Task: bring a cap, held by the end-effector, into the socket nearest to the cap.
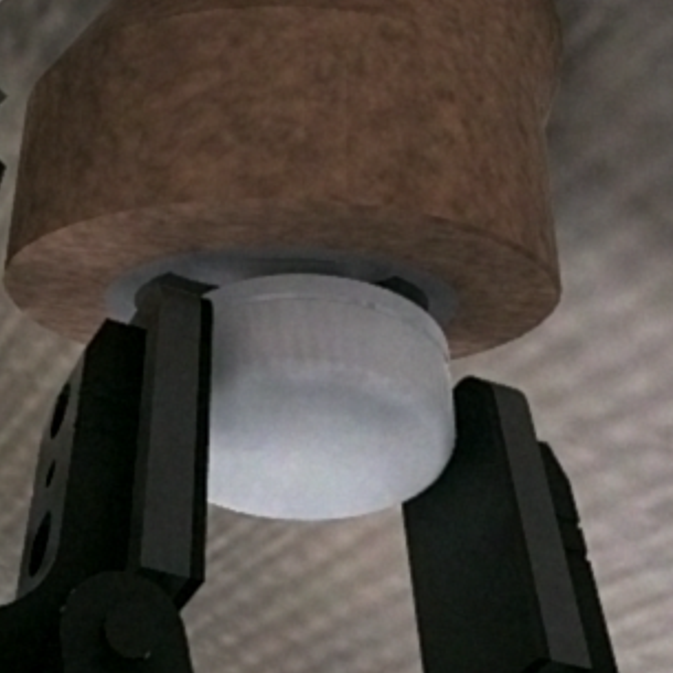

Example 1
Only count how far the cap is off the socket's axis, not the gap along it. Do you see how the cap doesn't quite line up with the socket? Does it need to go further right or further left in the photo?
It needs to go further left.
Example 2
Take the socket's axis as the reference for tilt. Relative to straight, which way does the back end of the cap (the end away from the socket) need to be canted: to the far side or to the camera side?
Far side
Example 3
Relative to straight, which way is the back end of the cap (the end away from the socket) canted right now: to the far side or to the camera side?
Camera side
